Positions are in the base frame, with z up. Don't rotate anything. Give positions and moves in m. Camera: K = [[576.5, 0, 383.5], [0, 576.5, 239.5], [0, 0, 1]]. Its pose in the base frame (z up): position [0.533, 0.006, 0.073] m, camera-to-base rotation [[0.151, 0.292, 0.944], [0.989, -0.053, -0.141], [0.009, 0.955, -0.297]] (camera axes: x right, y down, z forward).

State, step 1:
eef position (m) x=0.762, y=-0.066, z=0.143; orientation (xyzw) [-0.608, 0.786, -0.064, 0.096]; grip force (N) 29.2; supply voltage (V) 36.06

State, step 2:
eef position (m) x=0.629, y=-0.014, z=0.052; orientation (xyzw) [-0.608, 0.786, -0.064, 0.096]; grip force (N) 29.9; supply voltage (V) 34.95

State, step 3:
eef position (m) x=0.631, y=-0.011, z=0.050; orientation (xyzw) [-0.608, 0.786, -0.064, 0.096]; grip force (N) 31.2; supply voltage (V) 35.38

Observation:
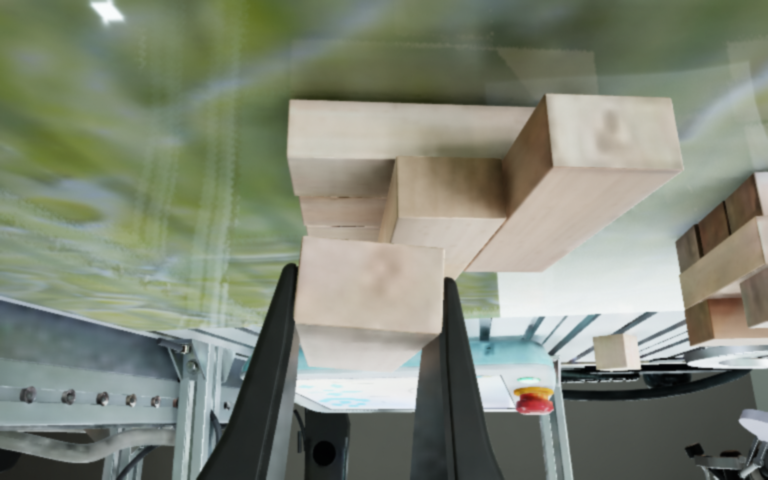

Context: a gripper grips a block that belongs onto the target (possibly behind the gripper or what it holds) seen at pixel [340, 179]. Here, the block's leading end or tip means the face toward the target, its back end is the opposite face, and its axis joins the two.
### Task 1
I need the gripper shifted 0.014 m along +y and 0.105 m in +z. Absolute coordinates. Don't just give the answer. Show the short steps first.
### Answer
Now at x=0.631, y=-0.011, z=0.050
Move by x=0.000, y=0.014, z=0.105
x: 0.631 + 0.000 = 0.631
y: -0.011 + 0.014 = 0.003
z: 0.050 + 0.105 = 0.155
So: x=0.631, y=0.003, z=0.155

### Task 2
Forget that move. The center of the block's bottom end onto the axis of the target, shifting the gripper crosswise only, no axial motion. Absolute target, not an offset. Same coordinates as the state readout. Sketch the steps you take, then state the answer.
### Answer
Now at x=0.631, y=-0.011, z=0.050
Move by x=0.001, y=-0.005, z=0.000
x: 0.631 + 0.001 = 0.632
y: -0.011 - 0.005 = -0.016
z: 0.050 + 0.000 = 0.050
So: x=0.632, y=-0.016, z=0.050

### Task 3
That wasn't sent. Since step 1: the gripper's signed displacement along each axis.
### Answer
x=-0.131, y=0.055, z=-0.093

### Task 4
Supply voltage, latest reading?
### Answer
35.38 V
